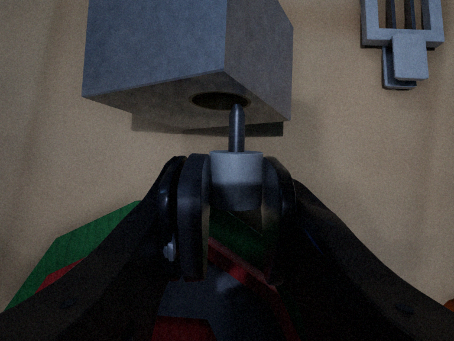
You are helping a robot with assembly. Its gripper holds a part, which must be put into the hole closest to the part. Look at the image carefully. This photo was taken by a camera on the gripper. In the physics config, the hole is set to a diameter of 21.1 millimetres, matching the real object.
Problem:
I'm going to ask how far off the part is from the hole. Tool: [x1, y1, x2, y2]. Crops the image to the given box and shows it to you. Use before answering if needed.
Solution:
[170, 50, 380, 260]
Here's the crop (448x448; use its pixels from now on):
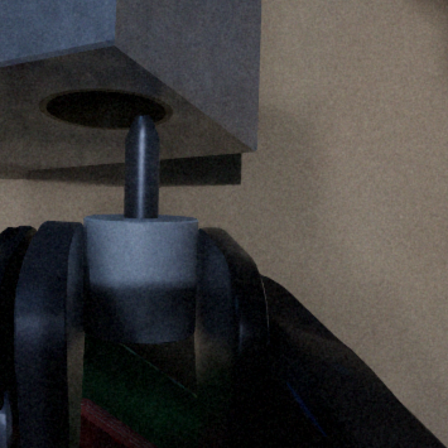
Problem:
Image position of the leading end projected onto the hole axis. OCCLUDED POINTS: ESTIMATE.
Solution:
[105, 120]
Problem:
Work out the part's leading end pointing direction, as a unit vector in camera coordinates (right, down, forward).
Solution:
[0.02, -0.99, -0.14]
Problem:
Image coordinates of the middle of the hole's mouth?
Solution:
[106, 111]
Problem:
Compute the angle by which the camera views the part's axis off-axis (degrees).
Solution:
84.8°
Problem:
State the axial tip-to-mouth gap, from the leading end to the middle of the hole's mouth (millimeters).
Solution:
1.5 mm
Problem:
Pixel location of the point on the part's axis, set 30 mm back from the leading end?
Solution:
[139, 288]
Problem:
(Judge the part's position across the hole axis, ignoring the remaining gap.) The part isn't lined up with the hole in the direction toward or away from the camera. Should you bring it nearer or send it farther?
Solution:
Farther
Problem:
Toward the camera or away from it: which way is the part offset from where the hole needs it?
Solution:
Toward
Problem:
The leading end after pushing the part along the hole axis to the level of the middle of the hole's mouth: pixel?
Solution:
[143, 106]
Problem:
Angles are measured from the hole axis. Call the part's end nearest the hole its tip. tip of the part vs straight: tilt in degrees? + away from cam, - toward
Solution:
-11.6°
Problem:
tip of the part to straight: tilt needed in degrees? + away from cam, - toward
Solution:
+11.6°
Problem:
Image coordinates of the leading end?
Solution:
[143, 115]
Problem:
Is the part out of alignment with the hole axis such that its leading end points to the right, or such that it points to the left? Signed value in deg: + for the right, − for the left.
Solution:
-1.6
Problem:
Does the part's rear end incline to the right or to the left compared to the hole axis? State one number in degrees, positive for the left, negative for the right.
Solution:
-1.6
